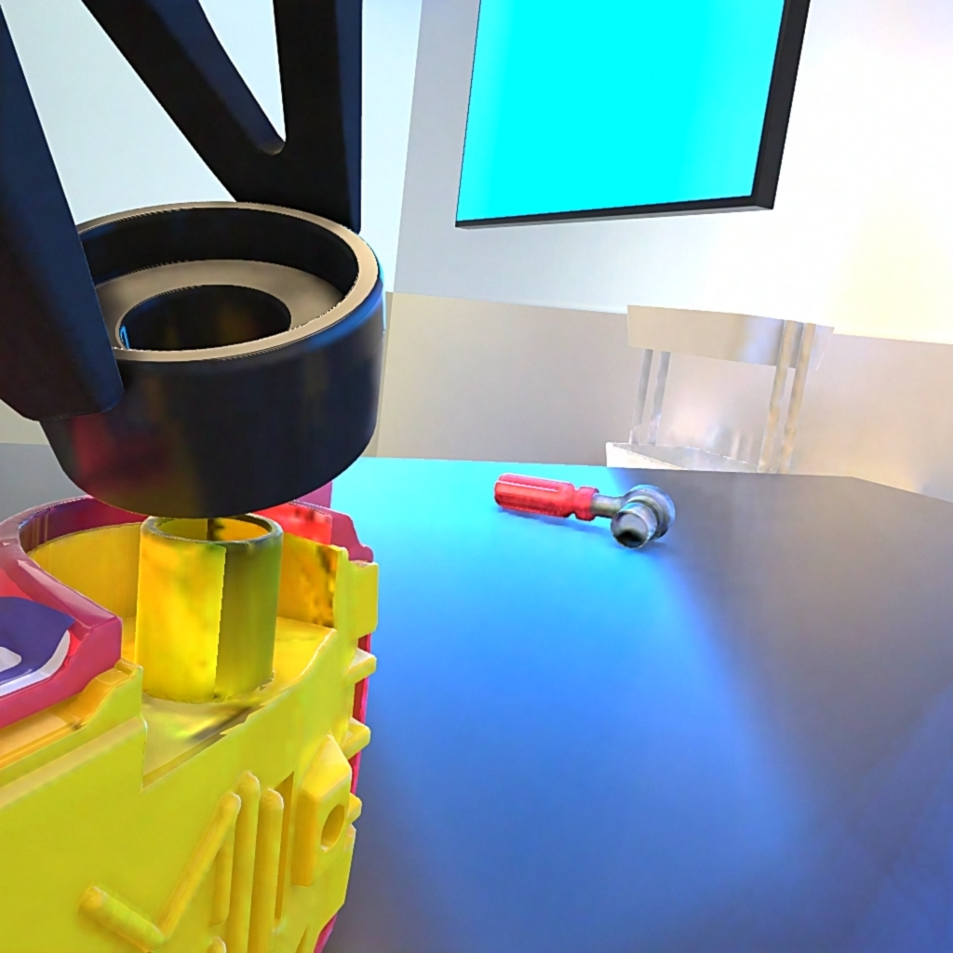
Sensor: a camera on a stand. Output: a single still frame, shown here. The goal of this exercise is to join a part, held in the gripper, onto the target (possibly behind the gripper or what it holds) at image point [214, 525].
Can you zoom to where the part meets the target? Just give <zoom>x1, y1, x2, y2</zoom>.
<zoom>60, 220, 490, 650</zoom>
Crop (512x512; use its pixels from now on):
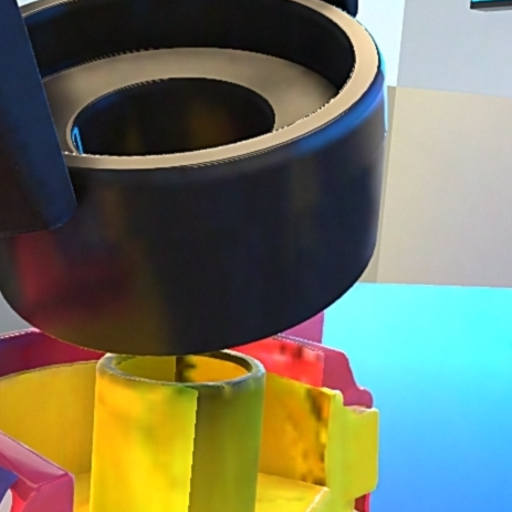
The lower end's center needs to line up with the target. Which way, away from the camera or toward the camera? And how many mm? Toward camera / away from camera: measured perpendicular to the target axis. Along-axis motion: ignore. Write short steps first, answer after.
Lower end at (193, 236), target at (183, 363)
Gap along the axis ≈ 16.0 mm
Pushed straight on, it lands at (184, 365)
Its miss has a component of 1.7 px toward the camera
Scale that way ≈ 2.15 px/mm
Offset = 1.7 / 2.15 = 0.8 mm
Answer: 0.8 mm away
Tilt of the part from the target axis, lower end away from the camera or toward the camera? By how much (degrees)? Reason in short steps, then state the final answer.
If it were straight, the part would be seen about 82° from end-on
It's seen about 56° from end-on
Its upper end leans 82 - 56 = 26° toward the camera, so its lower end points away from the camera
Answer: 26° away
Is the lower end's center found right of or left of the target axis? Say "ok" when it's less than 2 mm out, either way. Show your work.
Lower end at (193, 236), target at (183, 363)
Gap along the axis ≈ 16.0 mm
Pushed straight on, it lands at (184, 365)
Its miss has a component of 1.5 px right
Scale that way ≈ 8.45 px/mm
Offset = 1.5 / 8.45 = 0.2 mm
Answer: ok
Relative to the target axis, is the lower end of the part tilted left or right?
Right
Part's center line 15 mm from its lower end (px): (174, 125)
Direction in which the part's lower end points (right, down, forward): [-0.05, 0.78, 0.62]
